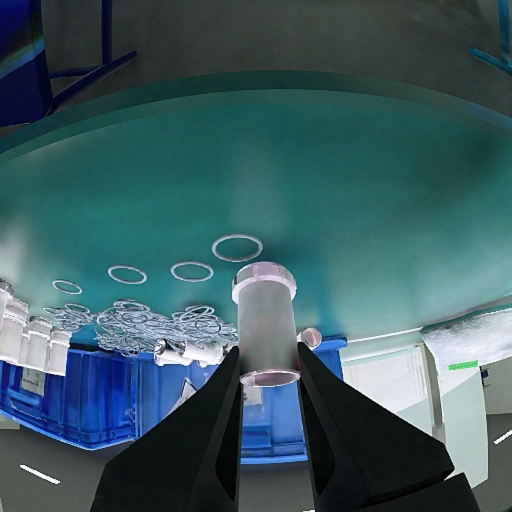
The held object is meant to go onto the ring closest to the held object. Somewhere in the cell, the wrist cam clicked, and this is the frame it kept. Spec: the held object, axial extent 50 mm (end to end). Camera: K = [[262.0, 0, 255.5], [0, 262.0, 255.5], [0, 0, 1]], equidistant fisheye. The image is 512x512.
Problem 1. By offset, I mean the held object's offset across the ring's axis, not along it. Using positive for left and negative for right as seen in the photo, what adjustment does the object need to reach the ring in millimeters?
+11 mm

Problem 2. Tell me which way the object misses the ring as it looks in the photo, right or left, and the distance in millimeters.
Right, 11 millimeters

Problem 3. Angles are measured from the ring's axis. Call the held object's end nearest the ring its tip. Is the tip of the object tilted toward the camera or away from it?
away

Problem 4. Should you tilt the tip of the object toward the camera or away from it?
toward

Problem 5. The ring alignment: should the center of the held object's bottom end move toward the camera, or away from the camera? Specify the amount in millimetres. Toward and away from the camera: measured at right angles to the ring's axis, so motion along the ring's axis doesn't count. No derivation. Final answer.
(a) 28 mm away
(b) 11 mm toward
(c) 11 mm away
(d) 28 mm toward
b

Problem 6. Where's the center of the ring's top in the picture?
[237, 249]

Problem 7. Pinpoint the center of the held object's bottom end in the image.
[262, 278]

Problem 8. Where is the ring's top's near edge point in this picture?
[235, 235]

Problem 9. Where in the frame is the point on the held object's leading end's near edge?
[262, 260]

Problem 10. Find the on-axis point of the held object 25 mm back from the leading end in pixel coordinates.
[266, 323]

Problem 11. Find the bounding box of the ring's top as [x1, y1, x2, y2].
[211, 235, 262, 262]

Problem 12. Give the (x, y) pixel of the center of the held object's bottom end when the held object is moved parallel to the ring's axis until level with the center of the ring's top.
[261, 259]

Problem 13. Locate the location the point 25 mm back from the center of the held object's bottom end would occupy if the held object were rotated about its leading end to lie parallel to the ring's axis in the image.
[266, 328]
